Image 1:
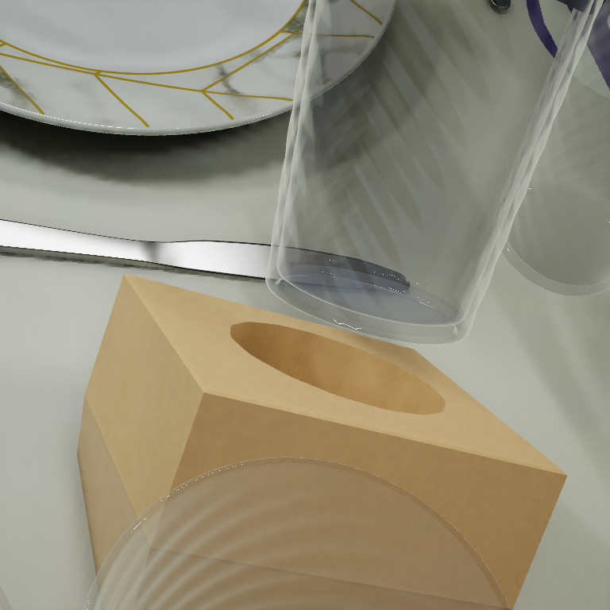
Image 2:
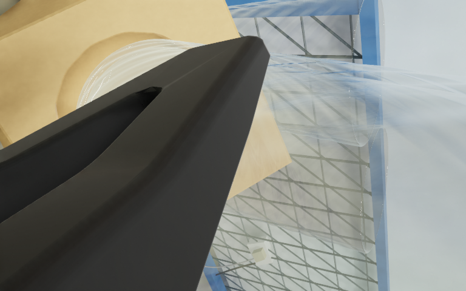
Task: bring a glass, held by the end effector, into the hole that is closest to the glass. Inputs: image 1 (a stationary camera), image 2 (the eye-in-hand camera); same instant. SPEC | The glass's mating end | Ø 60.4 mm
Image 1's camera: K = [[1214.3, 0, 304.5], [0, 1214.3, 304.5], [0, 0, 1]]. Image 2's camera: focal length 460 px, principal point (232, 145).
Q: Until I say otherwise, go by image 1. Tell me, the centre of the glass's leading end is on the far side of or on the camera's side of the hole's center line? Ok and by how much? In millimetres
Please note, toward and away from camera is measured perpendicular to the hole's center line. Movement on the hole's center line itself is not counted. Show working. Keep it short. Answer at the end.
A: Image 1: leading end at (366, 307), hole at (338, 365)
Image 2: leading end at (157, 118), hole at (141, 113)
Let g be the gap along the axis, d the offset away from image 1's camera, and s the offset to the right in image 1
s ≈ 1.7 mm
In image 1 it looks 17.6 mm out along the axis: 0.98 g + 0.22 d = 17.6
In image 2 it looks 3.5 mm across the axis (right is positive): -0.8 d + 0.6 s = 3.5
Solving: g = 18.7 mm, d = -3.1 mm
=> 3.1 mm to the camera's side

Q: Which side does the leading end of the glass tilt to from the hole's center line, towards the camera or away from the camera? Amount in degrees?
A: 4 degrees away

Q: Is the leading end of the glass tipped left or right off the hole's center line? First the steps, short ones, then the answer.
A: Leading end at (366, 307)
50 mm back along its center line: (415, 129)
If it were straight, that would be at (430, 133)
The difference has a component of 15.3 px left
At about 3.79 px/mm, that's 15.3 / 3.79 = 4.0 mm
Its back end leans asin(4.0 / 50) = 5° that way, so its leading end points right
=> Right
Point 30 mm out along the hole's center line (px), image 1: (374, 265)
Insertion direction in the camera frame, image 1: [-0.33, 0.93, 0.18]
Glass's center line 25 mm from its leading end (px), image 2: (178, 140)
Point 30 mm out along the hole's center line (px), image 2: (154, 130)
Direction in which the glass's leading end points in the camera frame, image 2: [-0.40, -0.33, 0.86]
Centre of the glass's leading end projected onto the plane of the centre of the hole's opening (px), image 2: (148, 109)
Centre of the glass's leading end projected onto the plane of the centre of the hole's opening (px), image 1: (343, 370)
